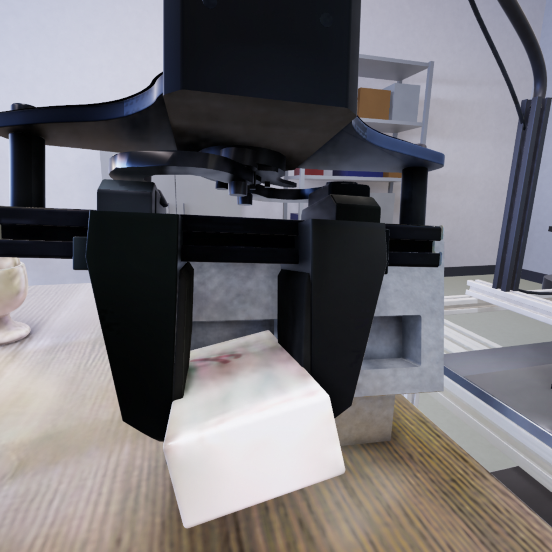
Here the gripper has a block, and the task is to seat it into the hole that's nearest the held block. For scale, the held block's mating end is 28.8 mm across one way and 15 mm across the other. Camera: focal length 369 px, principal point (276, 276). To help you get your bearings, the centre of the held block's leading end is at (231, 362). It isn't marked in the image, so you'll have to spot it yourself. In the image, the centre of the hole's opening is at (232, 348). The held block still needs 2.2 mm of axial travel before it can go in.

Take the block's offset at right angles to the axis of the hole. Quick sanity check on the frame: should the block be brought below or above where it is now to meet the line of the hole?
Above
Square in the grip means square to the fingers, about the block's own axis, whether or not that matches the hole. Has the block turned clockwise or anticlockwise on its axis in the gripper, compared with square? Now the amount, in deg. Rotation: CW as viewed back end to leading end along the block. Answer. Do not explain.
Anticlockwise, 14°
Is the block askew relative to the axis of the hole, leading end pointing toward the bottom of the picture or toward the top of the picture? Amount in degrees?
Up, 2°
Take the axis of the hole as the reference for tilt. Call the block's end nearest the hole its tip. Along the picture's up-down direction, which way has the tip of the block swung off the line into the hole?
Upward
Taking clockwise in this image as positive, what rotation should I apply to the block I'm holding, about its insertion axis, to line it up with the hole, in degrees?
+13°
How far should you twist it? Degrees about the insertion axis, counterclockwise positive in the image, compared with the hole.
-13
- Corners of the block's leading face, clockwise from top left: (181, 352), (269, 329), (279, 372), (193, 396)
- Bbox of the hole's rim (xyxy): [180, 318, 280, 379]
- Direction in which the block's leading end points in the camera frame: [-0.19, -0.05, 0.98]
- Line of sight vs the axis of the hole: 13°
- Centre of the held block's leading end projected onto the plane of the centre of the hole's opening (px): (231, 360)
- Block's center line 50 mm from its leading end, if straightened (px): (246, 427)
